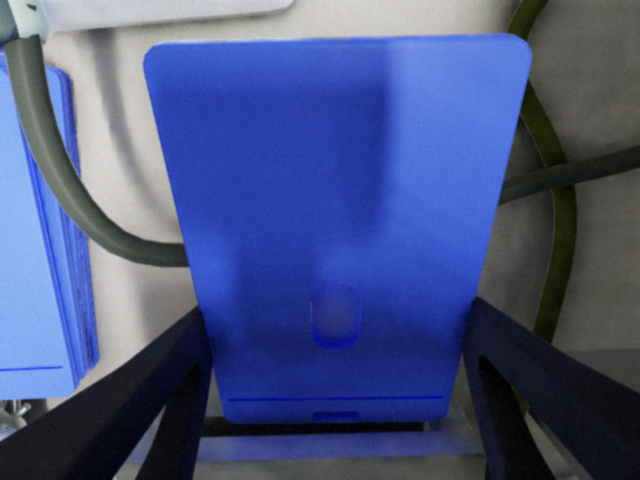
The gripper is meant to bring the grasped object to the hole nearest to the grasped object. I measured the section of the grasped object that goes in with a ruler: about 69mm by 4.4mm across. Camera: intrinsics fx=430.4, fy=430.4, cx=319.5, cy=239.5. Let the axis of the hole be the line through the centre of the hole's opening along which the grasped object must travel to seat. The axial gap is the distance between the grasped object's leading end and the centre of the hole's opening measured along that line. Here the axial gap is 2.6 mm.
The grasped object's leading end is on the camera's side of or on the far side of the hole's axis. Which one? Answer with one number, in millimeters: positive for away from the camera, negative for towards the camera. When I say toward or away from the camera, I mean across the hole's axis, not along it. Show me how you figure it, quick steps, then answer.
Leading end at (335, 417), hole at (312, 423)
Gap along the axis ≈ 2.6 mm
Pushed straight in, it lands at (335, 424)
Its miss has a component of 0.8 px towards the camera
Scale that way ≈ 2.11 px/mm
Offset = 0.8 / 2.11 = 0.4 mm
Answer: -0.4
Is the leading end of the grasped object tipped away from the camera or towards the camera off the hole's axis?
away
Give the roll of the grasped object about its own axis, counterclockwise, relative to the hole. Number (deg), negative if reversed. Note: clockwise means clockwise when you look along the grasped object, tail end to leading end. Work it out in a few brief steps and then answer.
Across its leading end, its midline runs from (233, 418) to (437, 416)
Matched to the hole, that would run from (233, 421) to (437, 413)
So it's rolled about 2° clockwise
Answer: -2
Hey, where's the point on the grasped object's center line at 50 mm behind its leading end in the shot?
(335, 298)
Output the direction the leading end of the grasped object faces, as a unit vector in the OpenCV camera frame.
[0.02, 0.83, 0.56]
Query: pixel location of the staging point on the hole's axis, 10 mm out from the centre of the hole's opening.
(312, 396)
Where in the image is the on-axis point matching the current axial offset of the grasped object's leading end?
(312, 416)
